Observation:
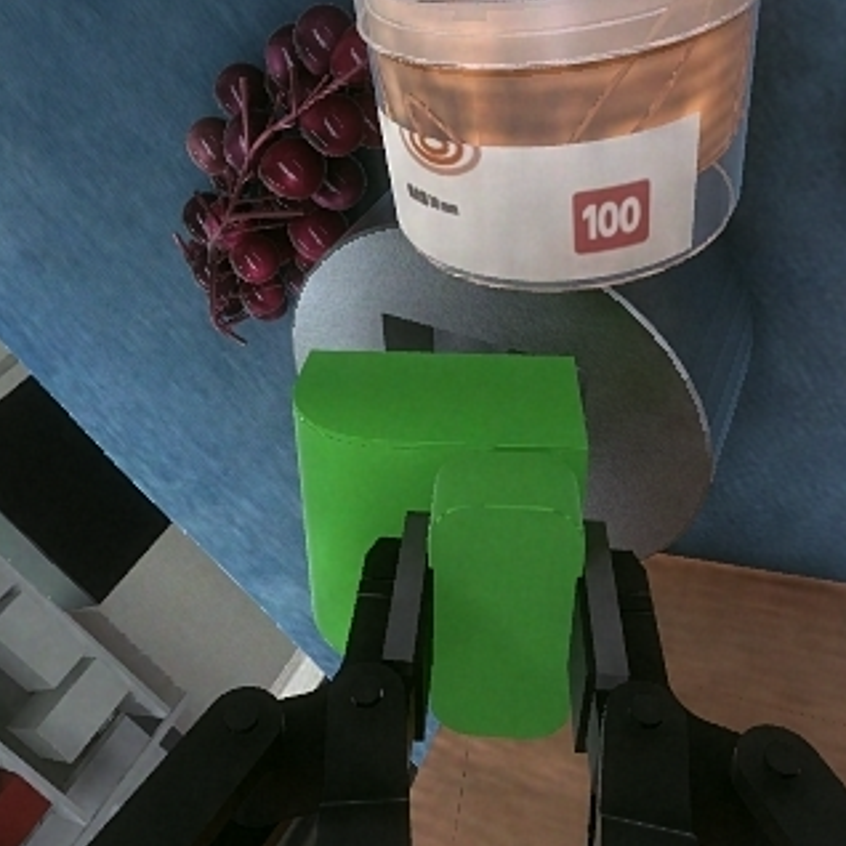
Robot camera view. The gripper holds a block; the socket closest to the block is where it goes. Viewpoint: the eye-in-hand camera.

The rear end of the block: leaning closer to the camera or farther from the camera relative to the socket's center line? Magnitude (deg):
closer, 22 degrees

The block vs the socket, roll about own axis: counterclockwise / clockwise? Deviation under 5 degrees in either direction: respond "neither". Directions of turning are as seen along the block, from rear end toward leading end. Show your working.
Across its leading end, its midline runs from (319, 458) to (565, 467)
Matched to the socket, that would run from (318, 453) to (564, 471)
So it's rolled about 2° counterclockwise
Final answer: neither

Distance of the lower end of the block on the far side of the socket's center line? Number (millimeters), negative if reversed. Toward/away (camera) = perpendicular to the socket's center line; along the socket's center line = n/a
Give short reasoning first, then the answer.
Leading end at (440, 462), socket at (479, 419)
Gap along the axis ≈ 40.4 mm
Pushed straight in, it lands at (503, 364)
Its miss has a component of 59.3 px closer to the camera
Scale that way ≈ 2.32 px/mm
Offset = 59.3 / 2.32 = 25.6 mm
Final answer: -25.6

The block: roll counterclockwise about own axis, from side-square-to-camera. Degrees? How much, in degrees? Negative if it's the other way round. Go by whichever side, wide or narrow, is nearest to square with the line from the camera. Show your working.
Across its leading end, its midline runs from (319, 458) to (565, 467)
Square to the camera, that would run from (318, 447) to (563, 478)
So it's rolled about 6° counterclockwise
Final answer: 6
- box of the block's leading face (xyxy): [309, 349, 573, 565]
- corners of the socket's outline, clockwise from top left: (381, 312), (589, 370), (571, 519), (394, 457)
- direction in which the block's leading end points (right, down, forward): [0.10, -0.46, 0.88]
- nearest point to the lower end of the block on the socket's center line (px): (419, 516)
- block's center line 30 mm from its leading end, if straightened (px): (382, 553)
